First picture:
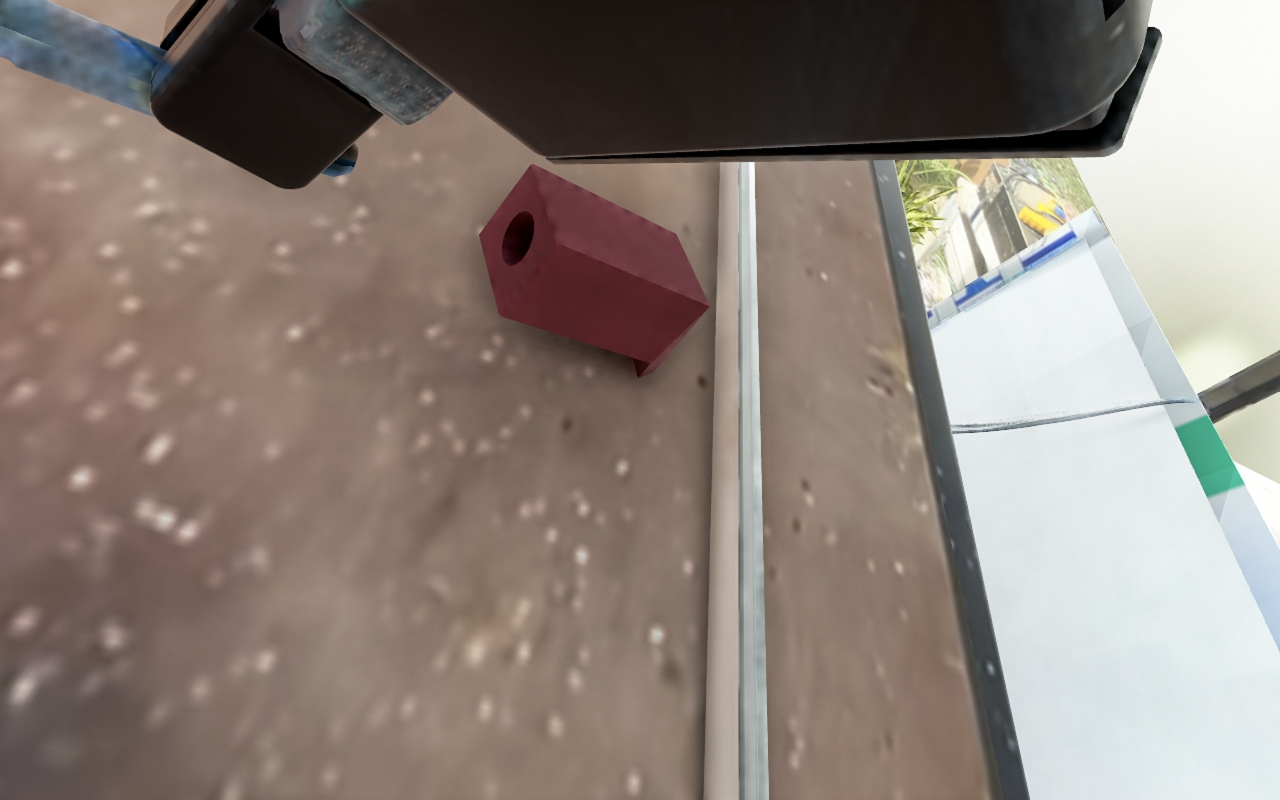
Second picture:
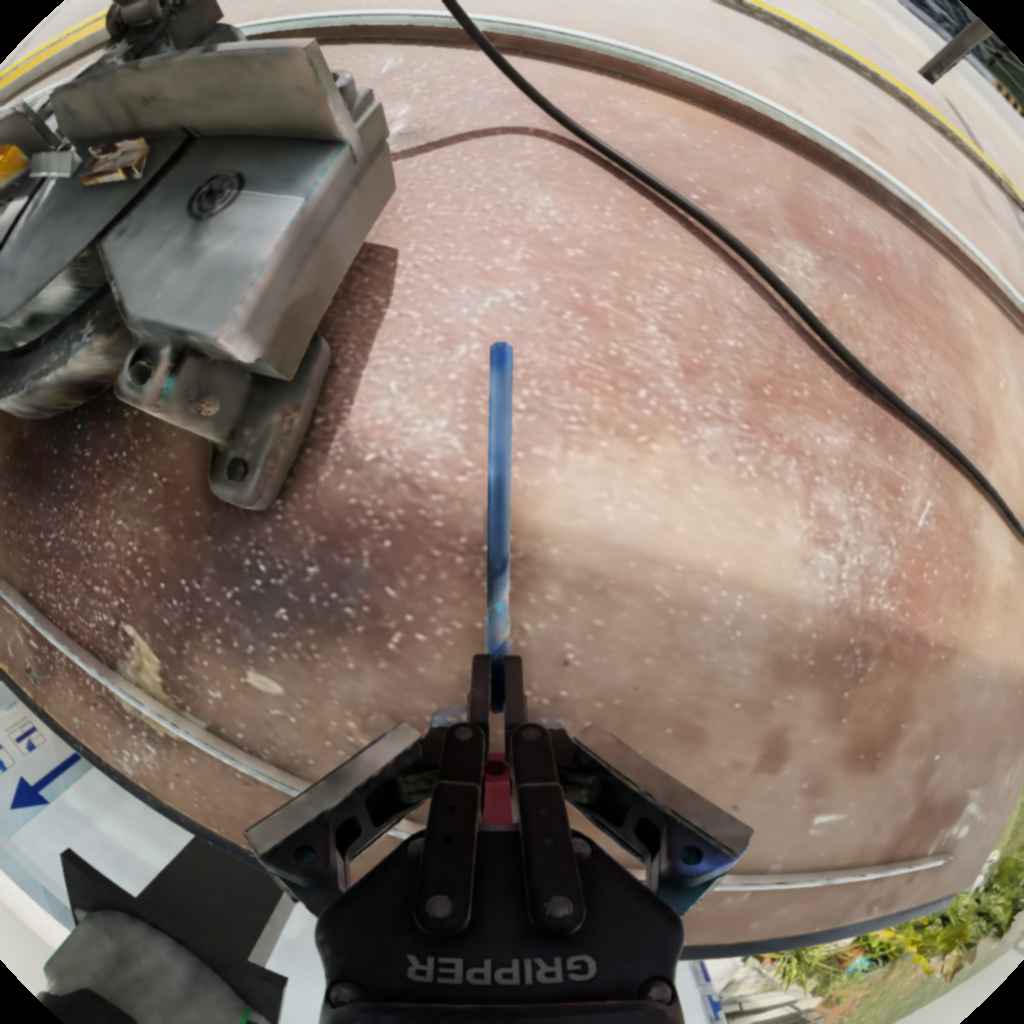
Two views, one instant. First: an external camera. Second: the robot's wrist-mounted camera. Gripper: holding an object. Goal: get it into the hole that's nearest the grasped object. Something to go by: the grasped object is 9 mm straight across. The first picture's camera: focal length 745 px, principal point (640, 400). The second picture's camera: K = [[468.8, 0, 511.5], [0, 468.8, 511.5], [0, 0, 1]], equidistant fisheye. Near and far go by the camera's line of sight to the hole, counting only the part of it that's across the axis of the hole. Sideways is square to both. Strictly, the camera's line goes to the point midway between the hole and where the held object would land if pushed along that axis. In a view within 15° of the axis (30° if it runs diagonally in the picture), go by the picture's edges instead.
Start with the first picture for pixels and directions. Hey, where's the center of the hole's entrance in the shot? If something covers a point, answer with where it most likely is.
(517, 238)
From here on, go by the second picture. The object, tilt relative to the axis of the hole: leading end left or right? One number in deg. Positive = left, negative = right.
0
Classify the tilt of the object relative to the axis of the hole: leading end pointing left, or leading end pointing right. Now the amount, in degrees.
0 deg
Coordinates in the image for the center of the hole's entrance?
(494, 768)
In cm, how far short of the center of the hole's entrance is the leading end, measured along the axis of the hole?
3.3 cm
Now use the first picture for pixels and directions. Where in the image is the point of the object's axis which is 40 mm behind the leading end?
(34, 35)
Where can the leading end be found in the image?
(352, 159)
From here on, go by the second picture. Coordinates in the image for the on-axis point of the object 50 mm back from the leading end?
(498, 595)
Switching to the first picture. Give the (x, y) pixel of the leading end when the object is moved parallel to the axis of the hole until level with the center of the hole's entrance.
(522, 229)
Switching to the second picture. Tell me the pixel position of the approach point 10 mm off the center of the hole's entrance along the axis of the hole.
(495, 751)
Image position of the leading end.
(497, 711)
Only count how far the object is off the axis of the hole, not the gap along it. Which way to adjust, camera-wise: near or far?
Far.
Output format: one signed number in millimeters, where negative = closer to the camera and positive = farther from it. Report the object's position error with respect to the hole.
-2
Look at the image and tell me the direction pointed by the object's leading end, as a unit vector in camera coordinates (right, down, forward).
[-0.02, 0.99, 0.16]
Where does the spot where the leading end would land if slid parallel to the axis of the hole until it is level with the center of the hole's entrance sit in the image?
(496, 770)
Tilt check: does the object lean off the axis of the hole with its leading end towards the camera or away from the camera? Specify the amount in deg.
Towards, 1 deg
